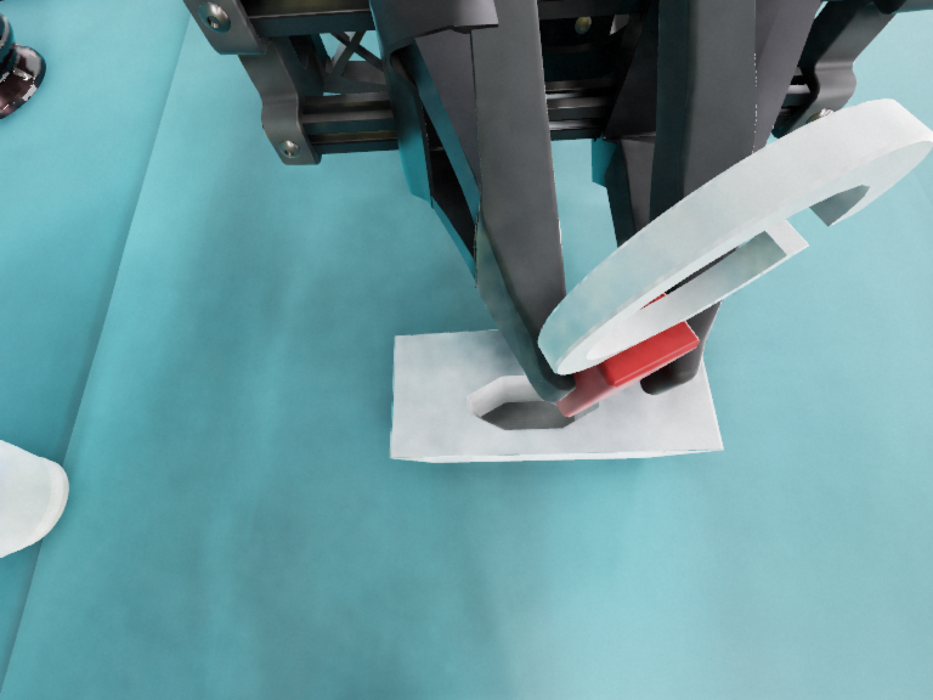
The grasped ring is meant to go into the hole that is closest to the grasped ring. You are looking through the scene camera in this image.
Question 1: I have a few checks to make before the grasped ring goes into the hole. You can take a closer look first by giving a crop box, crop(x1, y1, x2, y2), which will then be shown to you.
crop(290, 120, 810, 640)
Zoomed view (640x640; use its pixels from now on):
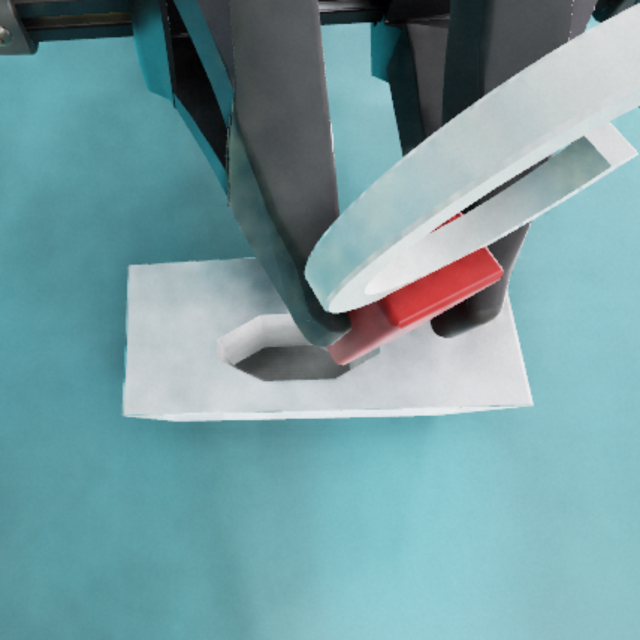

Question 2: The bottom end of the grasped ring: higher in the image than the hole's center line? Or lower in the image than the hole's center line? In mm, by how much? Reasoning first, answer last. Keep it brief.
Leading end at (356, 319), hole at (296, 346)
Gap along the axis ≈ 7.7 mm
Pushed straight in, it lands at (349, 329)
Its miss has a component of 15.2 px up in the image
Scale that way ≈ 5.47 px/mm
Offset = 15.2 / 5.47 = 2.8 mm
Answer: 2.8 mm higher

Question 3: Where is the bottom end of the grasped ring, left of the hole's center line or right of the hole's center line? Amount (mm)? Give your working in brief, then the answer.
Leading end at (356, 319), hole at (296, 346)
Gap along the axis ≈ 7.7 mm
Pushed straight in, it lands at (349, 329)
Its miss has a component of 54.2 px right
Scale that way ≈ 5.63 px/mm
Offset = 54.2 / 5.63 = 9.6 mm
Answer: 9.6 mm right

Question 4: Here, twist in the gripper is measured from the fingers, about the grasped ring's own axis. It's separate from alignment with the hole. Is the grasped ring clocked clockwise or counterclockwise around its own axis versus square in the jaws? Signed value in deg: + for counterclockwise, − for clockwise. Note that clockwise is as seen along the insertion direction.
24

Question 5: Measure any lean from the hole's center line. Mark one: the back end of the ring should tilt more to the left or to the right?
left

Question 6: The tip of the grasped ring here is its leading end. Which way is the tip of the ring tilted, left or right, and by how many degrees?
Left, 5 degrees
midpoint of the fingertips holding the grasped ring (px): (400, 333)
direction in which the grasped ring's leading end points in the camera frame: [0.03, 0.31, 0.95]
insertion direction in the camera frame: [0.12, 0.31, 0.94]
